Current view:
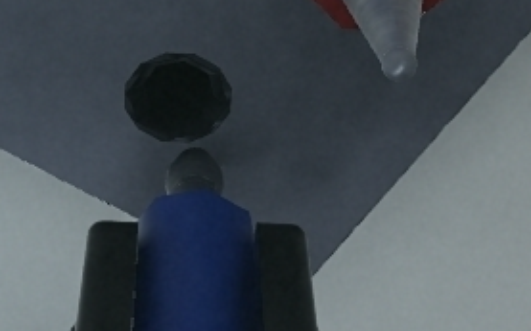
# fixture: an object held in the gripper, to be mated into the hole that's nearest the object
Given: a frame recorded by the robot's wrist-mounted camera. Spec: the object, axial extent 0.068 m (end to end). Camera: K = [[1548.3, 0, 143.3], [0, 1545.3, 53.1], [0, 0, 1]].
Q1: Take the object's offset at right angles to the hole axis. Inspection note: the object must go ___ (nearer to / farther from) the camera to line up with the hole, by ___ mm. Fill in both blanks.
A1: Nearer to, 8.5 mm

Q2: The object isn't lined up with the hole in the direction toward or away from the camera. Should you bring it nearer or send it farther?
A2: Nearer

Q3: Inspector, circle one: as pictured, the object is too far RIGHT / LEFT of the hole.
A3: Right

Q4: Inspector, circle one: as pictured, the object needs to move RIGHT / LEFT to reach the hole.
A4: Left
